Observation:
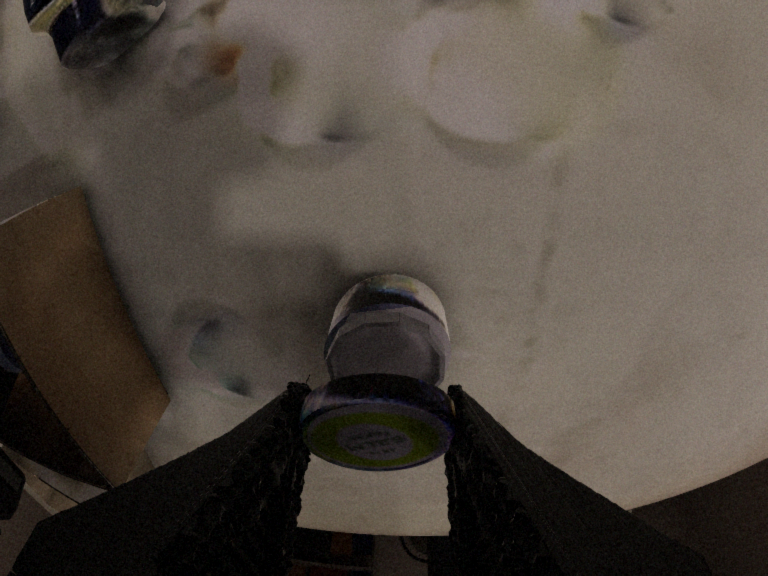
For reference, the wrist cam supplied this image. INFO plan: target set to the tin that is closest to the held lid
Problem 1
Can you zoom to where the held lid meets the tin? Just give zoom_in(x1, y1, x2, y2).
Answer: zoom_in(280, 300, 510, 530)
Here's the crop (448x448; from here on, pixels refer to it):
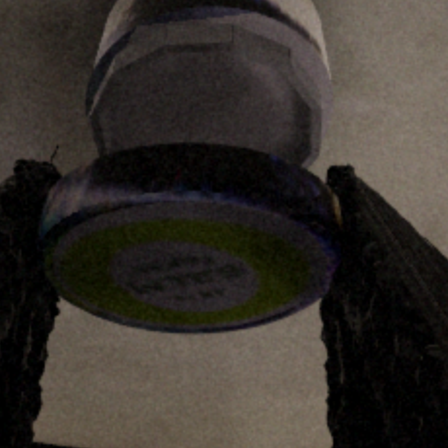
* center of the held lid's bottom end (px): (188, 233)
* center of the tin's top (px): (206, 137)
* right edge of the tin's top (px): (323, 143)
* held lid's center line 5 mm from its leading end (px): (187, 265)
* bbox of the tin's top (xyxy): [92, 42, 323, 212]
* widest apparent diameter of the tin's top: 231 px
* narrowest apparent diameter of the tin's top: 169 px
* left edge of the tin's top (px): (89, 128)
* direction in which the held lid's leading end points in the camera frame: [0.02, -0.62, 0.79]
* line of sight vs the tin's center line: 43 degrees
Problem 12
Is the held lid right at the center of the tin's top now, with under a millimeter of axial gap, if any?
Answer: no
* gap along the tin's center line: 17.0 mm
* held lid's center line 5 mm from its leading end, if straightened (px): (186, 262)
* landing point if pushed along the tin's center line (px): (195, 148)
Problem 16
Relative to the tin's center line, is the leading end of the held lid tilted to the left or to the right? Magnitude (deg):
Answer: 1 degree left
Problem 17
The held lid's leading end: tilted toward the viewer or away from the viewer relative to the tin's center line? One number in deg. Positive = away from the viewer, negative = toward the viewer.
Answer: -9
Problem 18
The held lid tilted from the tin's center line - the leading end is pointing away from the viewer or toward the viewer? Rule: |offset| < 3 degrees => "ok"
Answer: toward
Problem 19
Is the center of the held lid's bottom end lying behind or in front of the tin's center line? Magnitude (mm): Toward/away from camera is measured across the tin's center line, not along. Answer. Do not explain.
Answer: 2.5 mm behind
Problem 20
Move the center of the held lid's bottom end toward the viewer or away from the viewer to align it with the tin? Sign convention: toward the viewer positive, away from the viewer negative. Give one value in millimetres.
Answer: 2.5
